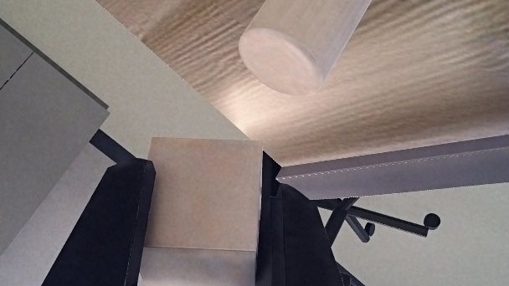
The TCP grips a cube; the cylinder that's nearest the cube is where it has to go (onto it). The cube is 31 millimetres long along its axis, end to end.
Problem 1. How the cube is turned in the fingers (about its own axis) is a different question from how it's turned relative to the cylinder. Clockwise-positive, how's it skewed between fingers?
-13°
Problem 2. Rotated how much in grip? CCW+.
+13°
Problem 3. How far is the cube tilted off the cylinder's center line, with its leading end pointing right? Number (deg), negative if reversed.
-21
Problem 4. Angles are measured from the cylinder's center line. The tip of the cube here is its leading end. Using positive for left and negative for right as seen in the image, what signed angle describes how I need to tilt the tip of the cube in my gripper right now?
-21°
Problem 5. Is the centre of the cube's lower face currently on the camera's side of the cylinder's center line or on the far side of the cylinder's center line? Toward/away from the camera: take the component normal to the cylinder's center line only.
Camera's side
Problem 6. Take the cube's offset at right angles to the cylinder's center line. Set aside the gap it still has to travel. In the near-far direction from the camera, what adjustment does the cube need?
Move it farther from the camera.
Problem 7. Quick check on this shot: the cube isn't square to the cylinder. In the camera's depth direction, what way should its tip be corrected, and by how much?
Toward the camera, 17°
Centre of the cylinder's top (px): [278, 65]
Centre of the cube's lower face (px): [210, 171]
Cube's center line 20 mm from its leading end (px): [202, 235]
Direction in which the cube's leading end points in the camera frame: [0.07, -0.81, 0.58]
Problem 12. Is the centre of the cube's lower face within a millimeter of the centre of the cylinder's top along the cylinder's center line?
No
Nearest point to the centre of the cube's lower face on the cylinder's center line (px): [210, 174]
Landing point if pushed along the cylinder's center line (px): [279, 61]
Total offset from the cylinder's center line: 2 mm
